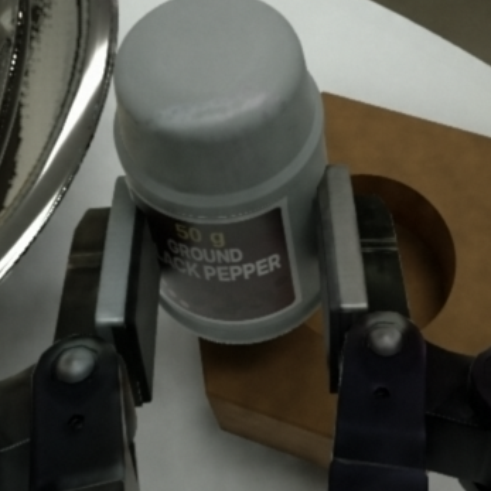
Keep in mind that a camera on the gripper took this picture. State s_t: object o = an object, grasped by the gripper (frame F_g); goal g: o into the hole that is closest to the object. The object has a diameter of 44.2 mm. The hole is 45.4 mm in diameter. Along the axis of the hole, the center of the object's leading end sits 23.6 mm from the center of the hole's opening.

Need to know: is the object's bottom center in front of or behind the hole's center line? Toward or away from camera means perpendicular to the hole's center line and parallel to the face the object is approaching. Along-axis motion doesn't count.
in front
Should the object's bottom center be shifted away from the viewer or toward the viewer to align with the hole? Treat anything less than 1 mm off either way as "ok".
away
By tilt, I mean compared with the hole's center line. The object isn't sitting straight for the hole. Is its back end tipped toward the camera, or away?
Away
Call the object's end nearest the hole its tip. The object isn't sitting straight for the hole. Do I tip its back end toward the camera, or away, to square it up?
Toward
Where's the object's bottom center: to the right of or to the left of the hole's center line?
left
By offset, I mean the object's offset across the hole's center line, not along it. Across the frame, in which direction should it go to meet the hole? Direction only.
right
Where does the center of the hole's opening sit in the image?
[364, 255]
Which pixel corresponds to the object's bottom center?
[243, 248]
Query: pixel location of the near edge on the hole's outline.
[371, 347]
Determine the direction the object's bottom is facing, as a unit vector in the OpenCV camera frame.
[0.03, 0.63, 0.78]
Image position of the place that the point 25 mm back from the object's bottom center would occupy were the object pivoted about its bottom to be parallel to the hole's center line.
[234, 199]
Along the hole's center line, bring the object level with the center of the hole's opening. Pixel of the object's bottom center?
[251, 286]
